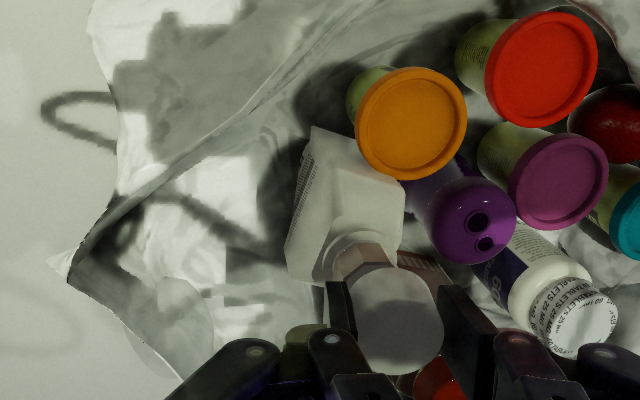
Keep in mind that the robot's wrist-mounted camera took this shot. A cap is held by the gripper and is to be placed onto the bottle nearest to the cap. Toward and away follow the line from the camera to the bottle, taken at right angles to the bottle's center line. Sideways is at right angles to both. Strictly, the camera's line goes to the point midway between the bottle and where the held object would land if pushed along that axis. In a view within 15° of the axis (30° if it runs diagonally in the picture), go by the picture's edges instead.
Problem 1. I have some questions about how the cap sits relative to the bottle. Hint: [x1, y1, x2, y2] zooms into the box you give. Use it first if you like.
[310, 230, 470, 390]
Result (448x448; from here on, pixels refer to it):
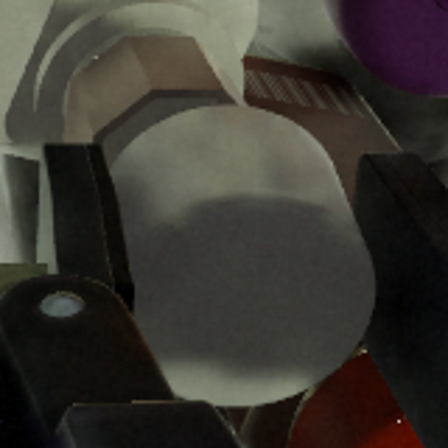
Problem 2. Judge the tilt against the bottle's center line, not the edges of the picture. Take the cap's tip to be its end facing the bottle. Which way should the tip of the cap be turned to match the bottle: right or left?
Left
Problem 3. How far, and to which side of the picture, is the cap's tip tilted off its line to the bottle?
6° to the right
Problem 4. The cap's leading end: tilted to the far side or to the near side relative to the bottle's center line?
Far side
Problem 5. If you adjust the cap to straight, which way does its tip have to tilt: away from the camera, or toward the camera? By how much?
Toward the camera, 6 degrees
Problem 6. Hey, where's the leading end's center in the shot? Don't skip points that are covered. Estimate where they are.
(218, 212)
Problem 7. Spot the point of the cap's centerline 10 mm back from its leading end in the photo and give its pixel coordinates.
(233, 261)
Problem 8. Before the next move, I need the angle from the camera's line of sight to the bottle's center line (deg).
38
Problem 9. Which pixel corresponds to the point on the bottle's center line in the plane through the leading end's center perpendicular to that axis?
(199, 217)
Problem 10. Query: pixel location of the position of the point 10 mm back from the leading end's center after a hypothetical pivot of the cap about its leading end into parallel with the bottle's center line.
(244, 264)
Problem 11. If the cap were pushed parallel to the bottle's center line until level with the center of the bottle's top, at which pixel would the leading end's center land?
(193, 162)
